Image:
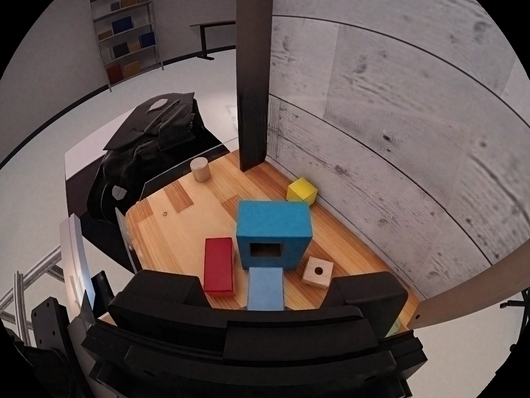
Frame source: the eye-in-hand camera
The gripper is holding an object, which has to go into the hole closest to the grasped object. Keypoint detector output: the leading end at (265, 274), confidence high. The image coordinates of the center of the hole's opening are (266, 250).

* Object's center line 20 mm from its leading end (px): (265, 295)
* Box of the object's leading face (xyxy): [249, 265, 283, 281]
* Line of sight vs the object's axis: 60.8°
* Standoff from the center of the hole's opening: 20.4 mm
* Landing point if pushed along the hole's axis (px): (265, 253)

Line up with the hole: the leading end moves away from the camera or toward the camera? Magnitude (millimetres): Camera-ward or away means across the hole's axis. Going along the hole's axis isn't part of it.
Unclear from this view: probably between 12.0 mm toward and 2.0 mm toward. A closer look or another angle would help.

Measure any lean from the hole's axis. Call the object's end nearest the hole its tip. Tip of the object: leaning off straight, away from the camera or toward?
Away

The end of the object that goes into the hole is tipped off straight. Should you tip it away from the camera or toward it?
toward

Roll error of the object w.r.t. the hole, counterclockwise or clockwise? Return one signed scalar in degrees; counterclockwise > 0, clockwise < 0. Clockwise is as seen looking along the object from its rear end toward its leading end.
+1.0

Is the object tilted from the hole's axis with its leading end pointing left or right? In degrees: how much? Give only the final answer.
0.4° right
